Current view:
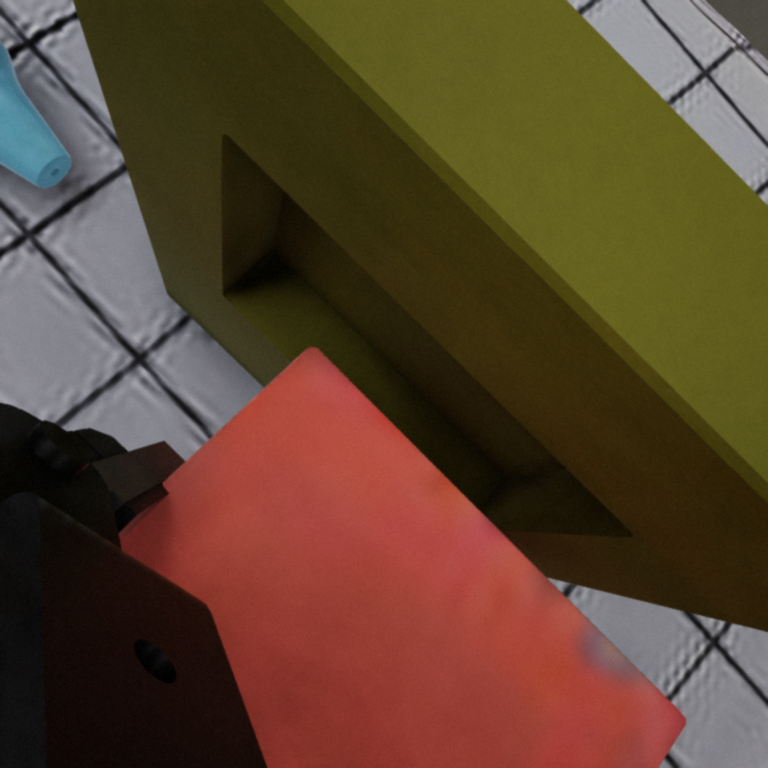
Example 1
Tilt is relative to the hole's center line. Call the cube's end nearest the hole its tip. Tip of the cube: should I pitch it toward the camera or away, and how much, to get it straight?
Toward, 2°
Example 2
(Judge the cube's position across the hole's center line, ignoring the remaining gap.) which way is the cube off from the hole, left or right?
right
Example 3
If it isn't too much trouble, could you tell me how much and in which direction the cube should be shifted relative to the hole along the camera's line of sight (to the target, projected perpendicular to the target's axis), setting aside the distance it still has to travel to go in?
7.6 mm toward the camera
